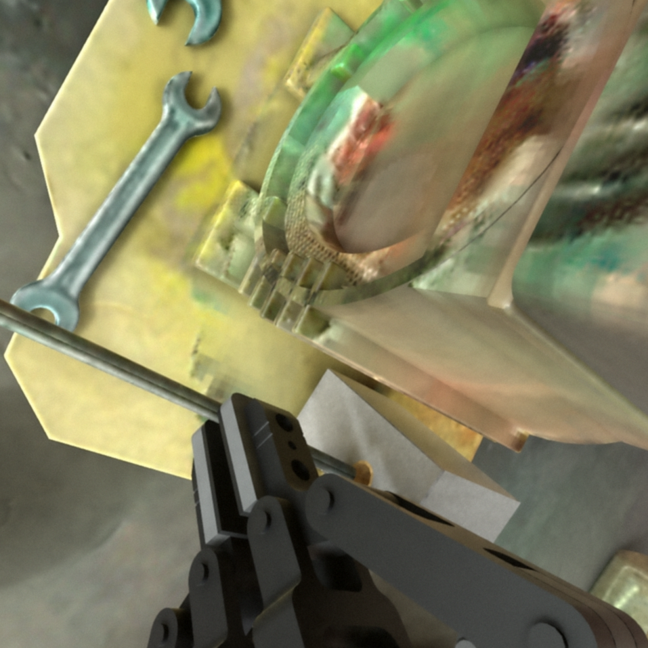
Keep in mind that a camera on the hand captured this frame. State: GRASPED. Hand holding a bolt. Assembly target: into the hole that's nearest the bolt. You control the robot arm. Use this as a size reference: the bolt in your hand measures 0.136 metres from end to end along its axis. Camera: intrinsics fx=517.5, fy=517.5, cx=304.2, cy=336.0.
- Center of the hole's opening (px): (359, 477)
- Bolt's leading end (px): (350, 474)
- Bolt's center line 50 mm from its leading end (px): (241, 423)
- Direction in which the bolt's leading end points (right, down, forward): [0.72, 0.45, 0.53]
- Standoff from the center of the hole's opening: 0.2 mm
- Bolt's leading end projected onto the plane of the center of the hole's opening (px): (350, 474)
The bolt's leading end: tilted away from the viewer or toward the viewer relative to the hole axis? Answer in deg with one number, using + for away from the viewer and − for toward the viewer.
0
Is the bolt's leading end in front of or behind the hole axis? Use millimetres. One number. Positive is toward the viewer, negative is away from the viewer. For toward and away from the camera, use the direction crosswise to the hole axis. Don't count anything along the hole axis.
-4.8
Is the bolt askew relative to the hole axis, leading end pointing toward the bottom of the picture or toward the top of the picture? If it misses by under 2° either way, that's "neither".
Down
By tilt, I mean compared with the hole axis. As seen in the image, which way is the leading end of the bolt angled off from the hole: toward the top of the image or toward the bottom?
bottom
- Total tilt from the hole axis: 4°
